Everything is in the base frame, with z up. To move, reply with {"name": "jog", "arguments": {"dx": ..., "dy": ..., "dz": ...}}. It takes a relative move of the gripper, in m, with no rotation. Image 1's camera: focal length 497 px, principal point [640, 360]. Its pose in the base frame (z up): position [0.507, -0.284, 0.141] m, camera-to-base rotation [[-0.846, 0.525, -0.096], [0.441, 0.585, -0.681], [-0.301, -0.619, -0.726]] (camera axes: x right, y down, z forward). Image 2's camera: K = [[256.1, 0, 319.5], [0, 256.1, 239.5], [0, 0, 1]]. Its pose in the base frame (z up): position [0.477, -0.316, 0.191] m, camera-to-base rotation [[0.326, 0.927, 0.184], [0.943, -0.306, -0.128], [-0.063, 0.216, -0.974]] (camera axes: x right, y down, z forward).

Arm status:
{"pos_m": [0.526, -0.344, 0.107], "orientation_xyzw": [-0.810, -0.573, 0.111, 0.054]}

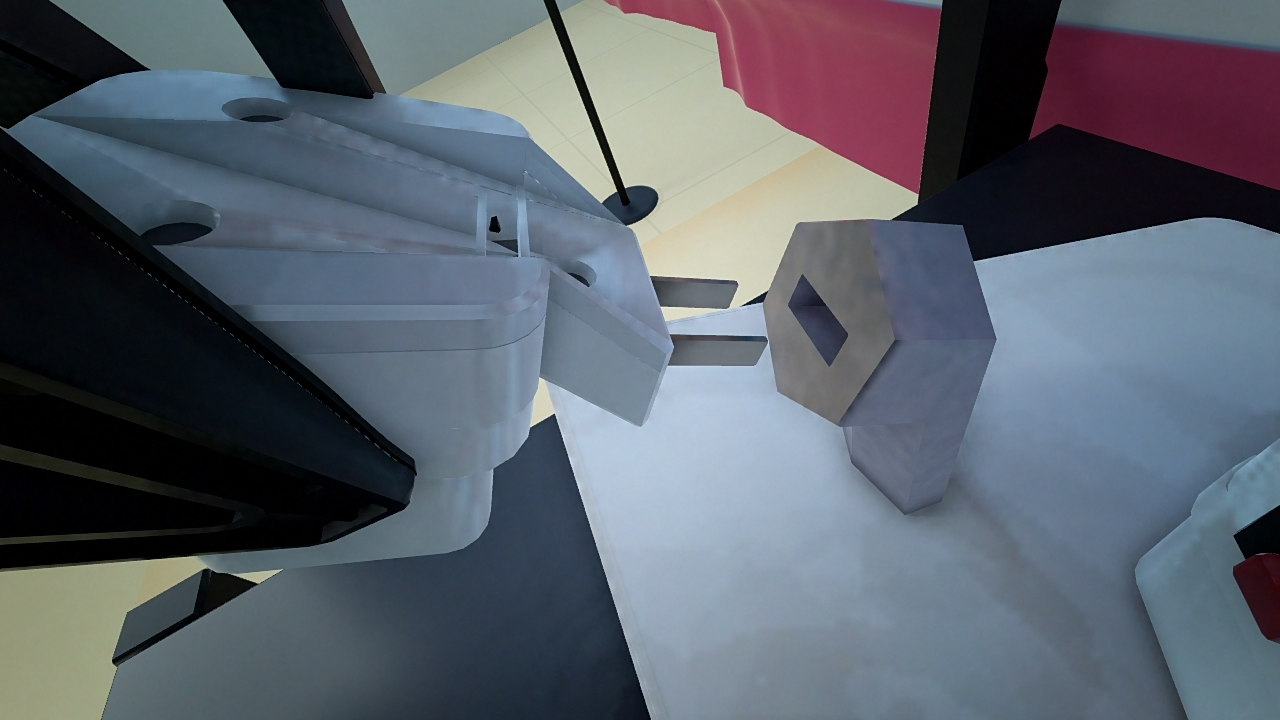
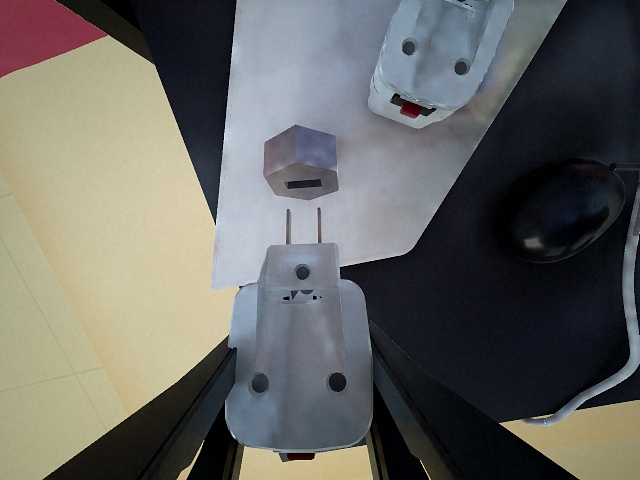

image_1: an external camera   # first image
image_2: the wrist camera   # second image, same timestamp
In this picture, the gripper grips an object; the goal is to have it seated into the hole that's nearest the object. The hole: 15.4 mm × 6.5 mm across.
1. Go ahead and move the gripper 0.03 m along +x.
{"name": "jog", "arguments": {"dx": 0.030, "dy": 0.000, "dz": 0.000}}

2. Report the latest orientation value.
[-0.810, -0.573, 0.111, 0.054]
